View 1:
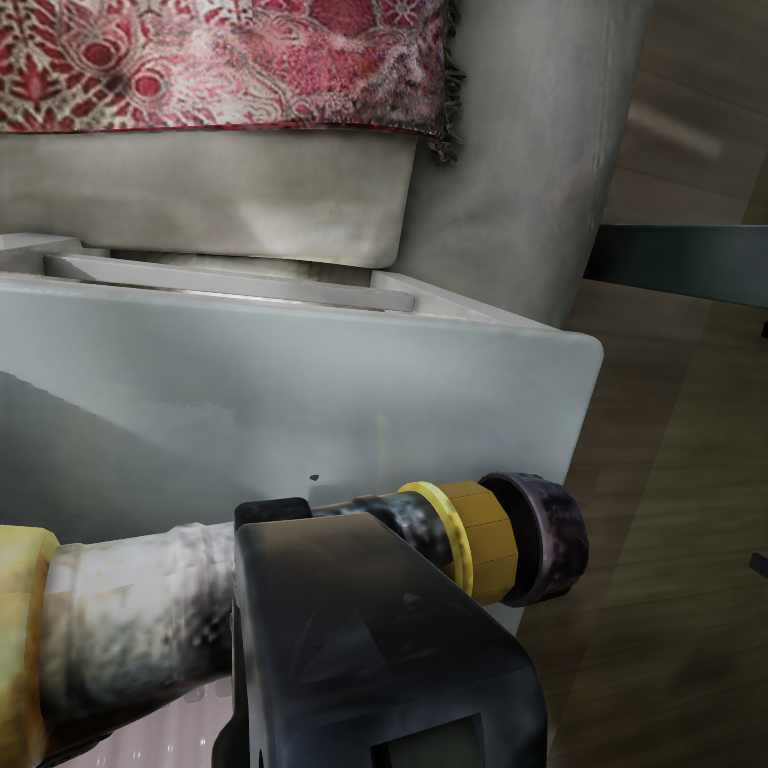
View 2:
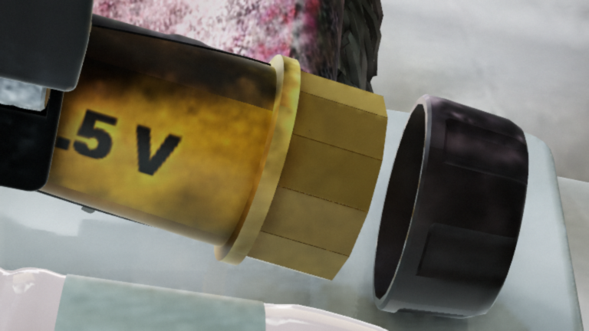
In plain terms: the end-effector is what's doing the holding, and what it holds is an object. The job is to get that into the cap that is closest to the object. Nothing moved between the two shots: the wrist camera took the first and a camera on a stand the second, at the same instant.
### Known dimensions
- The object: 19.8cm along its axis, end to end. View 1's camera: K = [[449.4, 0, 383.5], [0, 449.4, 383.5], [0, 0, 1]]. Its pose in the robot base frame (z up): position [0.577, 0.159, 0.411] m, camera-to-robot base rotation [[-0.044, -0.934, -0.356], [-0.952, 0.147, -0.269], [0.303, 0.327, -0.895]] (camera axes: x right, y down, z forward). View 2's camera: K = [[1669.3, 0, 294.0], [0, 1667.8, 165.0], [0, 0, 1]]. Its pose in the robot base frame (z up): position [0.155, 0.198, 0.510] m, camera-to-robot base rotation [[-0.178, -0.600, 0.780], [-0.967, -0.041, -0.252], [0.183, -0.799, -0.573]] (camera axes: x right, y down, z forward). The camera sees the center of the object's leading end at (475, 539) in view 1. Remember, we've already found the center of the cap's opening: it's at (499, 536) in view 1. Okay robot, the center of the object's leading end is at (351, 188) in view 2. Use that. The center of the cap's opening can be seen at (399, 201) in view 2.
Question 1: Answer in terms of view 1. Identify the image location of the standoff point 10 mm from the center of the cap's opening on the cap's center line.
(478, 538)
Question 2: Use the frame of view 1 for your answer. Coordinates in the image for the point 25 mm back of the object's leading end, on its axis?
(422, 551)
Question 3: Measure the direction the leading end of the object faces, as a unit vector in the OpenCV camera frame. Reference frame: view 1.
[0.88, -0.02, 0.47]
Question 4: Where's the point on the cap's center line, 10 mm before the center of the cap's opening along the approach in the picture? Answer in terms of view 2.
(357, 192)
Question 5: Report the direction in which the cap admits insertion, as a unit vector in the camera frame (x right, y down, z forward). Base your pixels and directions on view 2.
[0.97, 0.21, 0.08]
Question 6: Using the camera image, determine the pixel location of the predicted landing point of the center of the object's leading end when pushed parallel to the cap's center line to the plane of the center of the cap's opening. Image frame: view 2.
(399, 198)
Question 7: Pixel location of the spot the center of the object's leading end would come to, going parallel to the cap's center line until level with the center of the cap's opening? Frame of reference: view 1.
(500, 537)
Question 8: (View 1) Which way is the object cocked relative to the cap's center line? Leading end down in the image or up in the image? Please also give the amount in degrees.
6° up
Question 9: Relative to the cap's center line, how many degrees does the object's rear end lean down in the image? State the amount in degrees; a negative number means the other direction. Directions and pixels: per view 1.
+6
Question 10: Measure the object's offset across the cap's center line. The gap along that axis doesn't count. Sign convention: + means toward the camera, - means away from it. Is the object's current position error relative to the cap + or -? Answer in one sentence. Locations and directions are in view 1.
The error is +.
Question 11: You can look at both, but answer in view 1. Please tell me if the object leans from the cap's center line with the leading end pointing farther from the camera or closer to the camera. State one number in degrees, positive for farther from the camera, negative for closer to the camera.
+4
